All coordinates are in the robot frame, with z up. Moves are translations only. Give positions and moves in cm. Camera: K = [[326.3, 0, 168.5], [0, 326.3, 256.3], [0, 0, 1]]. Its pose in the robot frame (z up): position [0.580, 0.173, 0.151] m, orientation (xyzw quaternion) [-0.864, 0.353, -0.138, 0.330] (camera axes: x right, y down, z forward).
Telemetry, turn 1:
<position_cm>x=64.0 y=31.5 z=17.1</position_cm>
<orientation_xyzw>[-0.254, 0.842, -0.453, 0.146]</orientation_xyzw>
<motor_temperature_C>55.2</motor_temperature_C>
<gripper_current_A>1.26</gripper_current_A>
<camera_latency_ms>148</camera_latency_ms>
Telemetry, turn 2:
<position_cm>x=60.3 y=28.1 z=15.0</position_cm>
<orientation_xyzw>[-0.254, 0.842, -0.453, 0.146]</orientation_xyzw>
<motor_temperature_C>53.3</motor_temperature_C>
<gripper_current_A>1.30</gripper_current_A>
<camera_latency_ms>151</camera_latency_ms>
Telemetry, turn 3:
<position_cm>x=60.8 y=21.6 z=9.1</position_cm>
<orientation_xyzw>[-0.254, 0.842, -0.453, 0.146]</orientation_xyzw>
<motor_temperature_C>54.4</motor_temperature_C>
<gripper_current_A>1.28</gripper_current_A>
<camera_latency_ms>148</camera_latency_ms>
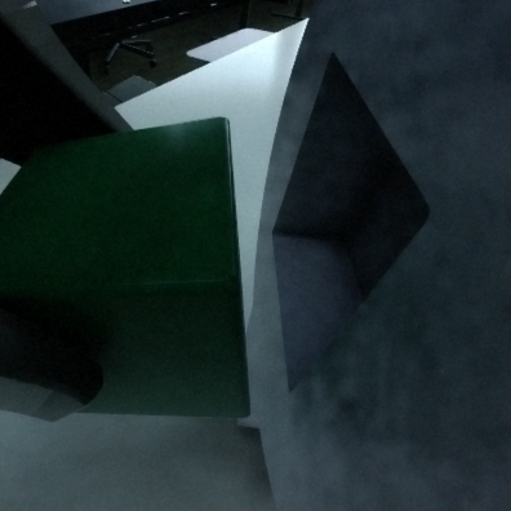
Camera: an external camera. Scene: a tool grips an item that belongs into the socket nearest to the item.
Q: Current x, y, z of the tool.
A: x=60.8 y=21.6 z=9.1

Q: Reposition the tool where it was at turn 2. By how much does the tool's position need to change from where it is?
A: x=-0.5 y=6.5 z=5.9
